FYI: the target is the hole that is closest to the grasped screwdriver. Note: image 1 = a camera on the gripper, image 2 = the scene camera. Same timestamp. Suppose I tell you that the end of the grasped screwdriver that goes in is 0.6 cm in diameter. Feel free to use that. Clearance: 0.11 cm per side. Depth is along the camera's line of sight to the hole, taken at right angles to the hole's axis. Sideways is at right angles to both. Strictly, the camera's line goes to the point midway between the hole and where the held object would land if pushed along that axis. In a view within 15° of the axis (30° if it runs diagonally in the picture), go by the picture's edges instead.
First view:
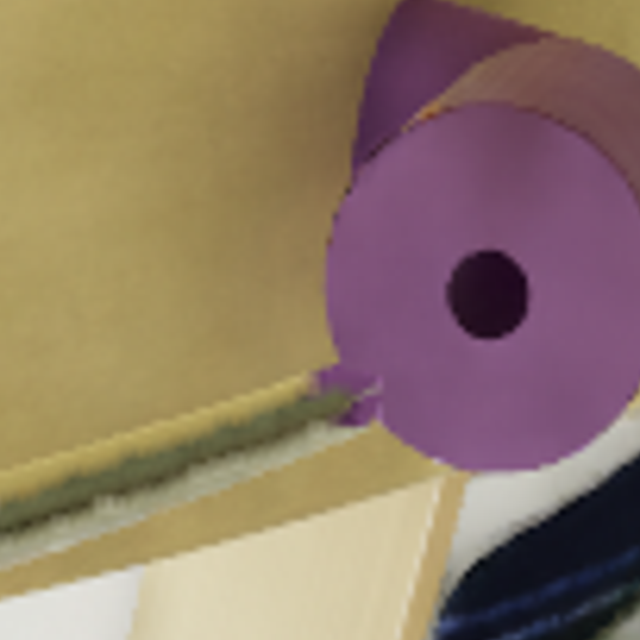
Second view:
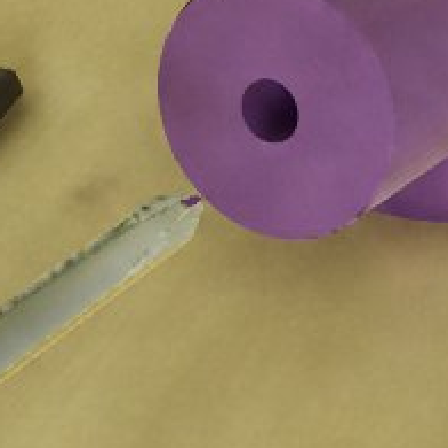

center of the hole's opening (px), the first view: (488, 295)
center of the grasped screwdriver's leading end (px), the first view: (372, 388)
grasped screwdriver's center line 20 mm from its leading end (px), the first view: (245, 437)
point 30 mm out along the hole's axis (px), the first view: (388, 414)
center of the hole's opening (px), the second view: (269, 111)
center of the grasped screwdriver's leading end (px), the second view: (196, 201)
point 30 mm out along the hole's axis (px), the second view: (113, 186)
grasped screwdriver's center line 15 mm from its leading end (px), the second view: (99, 271)
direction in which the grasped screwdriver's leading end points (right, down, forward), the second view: [0.49, -0.43, 0.76]
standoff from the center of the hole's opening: 19.5 mm
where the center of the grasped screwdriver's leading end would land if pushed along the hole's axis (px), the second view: (288, 150)
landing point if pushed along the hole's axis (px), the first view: (438, 315)

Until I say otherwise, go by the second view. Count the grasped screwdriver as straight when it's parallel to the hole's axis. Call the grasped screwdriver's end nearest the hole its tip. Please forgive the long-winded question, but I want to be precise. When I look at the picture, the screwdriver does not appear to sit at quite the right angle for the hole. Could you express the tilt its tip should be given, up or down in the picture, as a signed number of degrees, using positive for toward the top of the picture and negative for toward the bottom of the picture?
-6°

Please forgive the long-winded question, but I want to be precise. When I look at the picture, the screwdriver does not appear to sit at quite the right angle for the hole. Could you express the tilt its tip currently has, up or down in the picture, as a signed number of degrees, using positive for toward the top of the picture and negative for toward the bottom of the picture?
+6°

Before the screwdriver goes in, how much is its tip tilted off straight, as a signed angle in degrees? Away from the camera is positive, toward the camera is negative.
-12°

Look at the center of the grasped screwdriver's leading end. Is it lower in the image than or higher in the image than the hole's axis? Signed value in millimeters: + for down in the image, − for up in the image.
5.4

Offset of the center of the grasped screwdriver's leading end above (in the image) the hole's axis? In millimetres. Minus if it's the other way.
-5.4

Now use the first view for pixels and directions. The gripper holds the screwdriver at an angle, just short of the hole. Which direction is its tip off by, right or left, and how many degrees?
Right, 13 degrees

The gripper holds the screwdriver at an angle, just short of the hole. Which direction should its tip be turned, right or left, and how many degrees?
Left, 13 degrees

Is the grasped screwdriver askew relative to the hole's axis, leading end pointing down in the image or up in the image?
down

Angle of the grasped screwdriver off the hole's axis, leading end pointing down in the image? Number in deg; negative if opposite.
5
